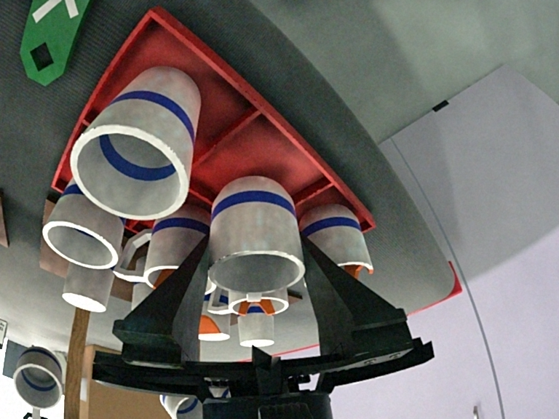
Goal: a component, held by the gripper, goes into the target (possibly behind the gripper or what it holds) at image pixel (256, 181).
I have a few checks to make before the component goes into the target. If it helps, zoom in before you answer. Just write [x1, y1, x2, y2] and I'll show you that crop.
[110, 50, 380, 320]
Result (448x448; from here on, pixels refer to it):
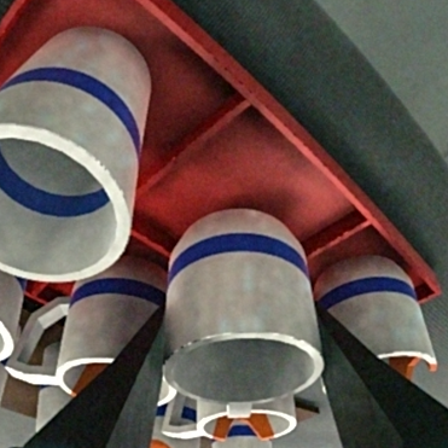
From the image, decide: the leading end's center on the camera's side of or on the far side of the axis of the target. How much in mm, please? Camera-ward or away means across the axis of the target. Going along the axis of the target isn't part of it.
Far side, 14.2 mm
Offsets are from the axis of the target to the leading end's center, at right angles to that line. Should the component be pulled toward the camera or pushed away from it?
pulled
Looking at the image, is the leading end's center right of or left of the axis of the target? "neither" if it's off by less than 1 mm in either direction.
Left
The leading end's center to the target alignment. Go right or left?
Right
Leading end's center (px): (236, 250)
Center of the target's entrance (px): (243, 218)
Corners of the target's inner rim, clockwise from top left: (114, 218), (251, 103), (368, 220), (239, 295)
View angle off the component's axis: 48 degrees
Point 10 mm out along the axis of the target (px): (244, 236)
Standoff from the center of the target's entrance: 4.9 mm
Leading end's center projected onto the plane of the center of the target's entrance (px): (236, 242)
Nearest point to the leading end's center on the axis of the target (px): (244, 226)
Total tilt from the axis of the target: 1 degree
